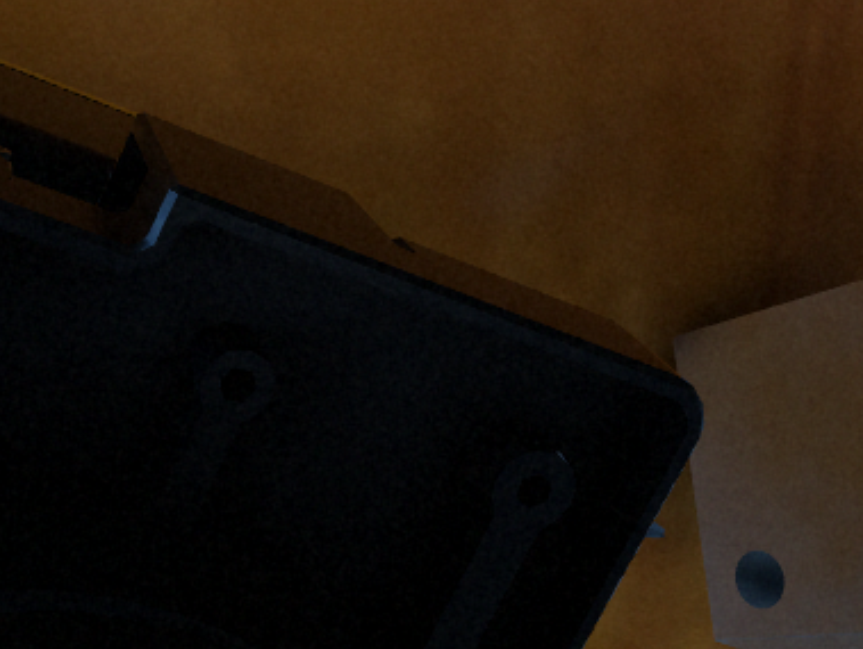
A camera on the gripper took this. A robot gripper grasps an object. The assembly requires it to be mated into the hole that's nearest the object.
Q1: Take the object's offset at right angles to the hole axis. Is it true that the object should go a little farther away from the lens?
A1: Yes

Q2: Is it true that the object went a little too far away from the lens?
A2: No

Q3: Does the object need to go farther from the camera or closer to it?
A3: Farther from the camera, by 1.7 mm.

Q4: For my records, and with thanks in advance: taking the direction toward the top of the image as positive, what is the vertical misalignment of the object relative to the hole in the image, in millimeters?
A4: +1.8 mm

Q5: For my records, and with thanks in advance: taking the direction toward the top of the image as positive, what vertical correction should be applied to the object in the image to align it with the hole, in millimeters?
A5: -1.8 mm
